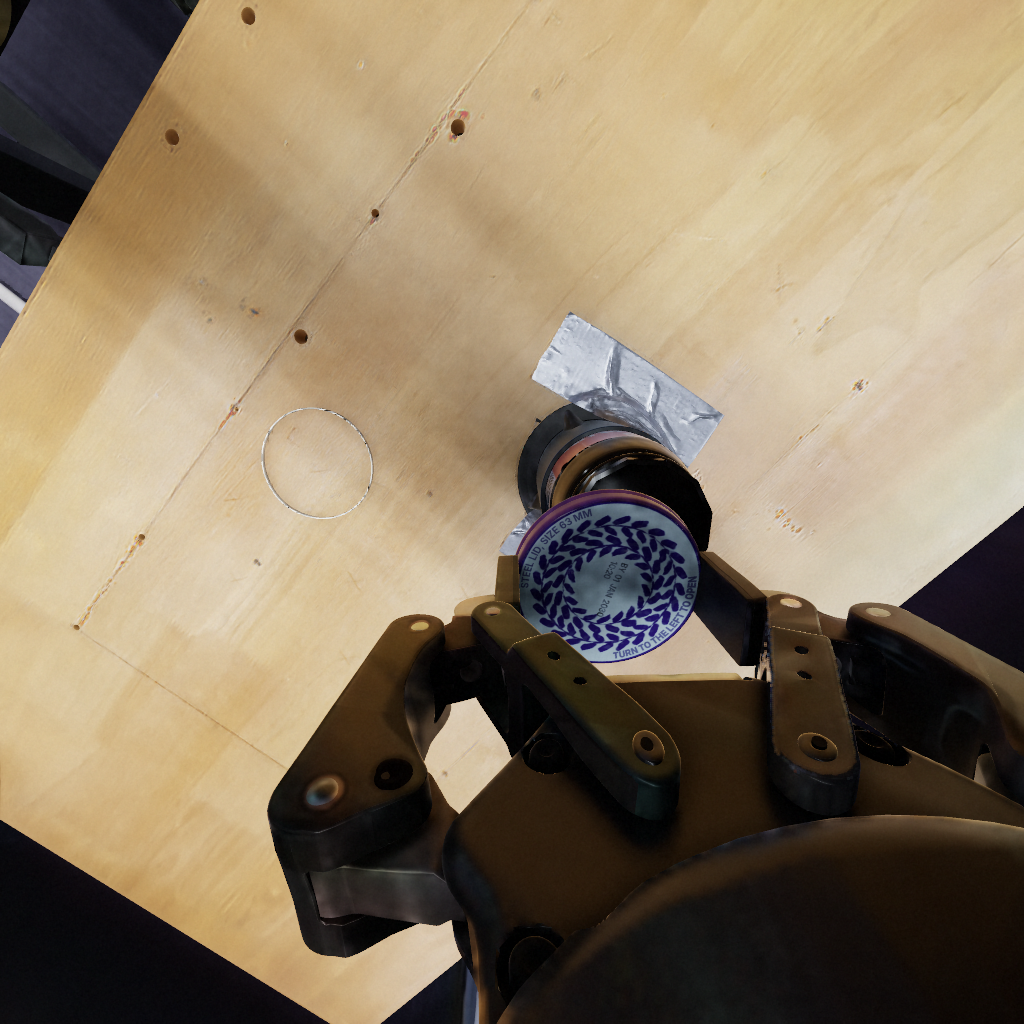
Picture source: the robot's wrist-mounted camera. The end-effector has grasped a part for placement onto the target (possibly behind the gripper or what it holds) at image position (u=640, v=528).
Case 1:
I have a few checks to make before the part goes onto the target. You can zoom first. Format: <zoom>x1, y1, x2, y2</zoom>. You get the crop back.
<zoom>340, 330, 730, 720</zoom>
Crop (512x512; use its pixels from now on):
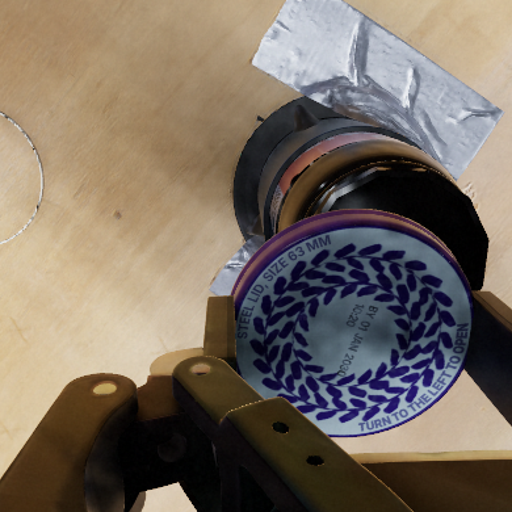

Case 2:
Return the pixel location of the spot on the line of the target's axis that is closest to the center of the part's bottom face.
(421, 291)

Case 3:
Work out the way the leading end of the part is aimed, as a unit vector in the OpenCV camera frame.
[-0.01, -0.36, 0.93]

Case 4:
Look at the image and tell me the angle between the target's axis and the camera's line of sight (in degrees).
21°

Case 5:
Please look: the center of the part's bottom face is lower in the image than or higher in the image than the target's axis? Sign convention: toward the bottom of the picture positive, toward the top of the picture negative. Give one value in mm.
9.6

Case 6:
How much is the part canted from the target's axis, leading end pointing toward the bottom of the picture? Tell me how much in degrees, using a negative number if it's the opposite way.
-7

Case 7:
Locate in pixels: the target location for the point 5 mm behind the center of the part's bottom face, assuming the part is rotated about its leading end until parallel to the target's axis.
(349, 330)

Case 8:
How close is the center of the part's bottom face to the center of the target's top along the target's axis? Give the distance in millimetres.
29.1 mm

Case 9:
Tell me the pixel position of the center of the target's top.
(394, 261)

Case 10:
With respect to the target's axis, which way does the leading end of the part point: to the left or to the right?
left

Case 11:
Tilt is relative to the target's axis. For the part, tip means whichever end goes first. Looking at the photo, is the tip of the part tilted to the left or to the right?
To the left.

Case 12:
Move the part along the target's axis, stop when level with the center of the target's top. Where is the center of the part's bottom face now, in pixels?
(331, 289)

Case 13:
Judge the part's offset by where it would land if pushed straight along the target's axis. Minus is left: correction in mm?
19.6 mm

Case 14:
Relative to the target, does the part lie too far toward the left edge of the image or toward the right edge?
It lies too far toward the left edge.

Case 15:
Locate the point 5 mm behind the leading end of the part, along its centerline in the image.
(350, 332)

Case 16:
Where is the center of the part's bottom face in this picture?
(346, 323)
